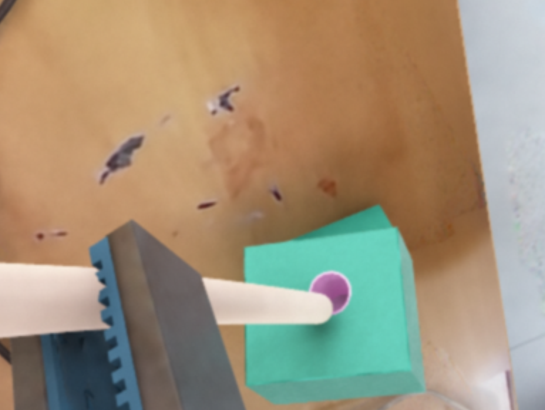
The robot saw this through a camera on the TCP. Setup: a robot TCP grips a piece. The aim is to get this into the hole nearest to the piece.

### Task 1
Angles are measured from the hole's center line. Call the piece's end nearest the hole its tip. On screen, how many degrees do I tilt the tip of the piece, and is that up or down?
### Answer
17°, down
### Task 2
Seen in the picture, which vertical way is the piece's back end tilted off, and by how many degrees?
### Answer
Down, 17°
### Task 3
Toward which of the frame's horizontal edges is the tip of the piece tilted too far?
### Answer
Toward the top edge
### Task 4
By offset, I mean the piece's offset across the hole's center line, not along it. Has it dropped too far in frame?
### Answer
Yes
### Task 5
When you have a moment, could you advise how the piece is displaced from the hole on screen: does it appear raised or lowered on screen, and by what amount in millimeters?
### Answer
Lowered, 8.9 mm
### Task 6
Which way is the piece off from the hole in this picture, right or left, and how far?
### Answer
Left, 1.9 mm
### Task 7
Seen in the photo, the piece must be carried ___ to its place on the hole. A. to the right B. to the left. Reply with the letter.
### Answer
A
